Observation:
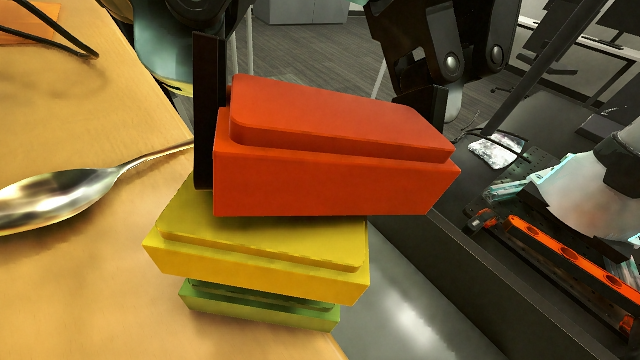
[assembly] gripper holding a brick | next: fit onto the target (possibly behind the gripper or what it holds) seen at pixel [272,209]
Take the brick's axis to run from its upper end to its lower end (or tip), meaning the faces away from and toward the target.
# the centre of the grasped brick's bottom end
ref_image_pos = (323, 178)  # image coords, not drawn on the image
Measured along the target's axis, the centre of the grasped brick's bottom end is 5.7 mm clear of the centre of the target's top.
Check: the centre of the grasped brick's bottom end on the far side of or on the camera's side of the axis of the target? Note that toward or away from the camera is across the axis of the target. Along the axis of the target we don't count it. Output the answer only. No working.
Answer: far side
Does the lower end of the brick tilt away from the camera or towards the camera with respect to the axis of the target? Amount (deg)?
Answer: 6° towards
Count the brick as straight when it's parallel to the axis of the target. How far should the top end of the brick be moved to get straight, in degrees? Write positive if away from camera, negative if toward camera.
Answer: -6°
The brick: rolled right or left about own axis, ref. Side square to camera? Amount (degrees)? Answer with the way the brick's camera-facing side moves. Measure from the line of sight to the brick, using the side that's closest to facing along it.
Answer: 28° right
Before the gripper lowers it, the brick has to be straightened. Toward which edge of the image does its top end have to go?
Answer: Left
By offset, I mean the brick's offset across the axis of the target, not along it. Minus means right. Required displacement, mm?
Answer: 14.5 mm
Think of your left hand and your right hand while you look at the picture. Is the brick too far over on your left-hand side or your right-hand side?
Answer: It's too far over on the right-hand side.
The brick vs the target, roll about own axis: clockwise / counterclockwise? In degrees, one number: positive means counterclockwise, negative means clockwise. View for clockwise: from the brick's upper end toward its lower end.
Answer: 19
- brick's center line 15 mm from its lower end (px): (338, 139)
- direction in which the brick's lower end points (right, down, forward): [-0.27, 0.74, 0.62]
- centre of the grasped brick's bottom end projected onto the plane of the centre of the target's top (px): (320, 189)
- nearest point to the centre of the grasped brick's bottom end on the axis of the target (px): (272, 197)
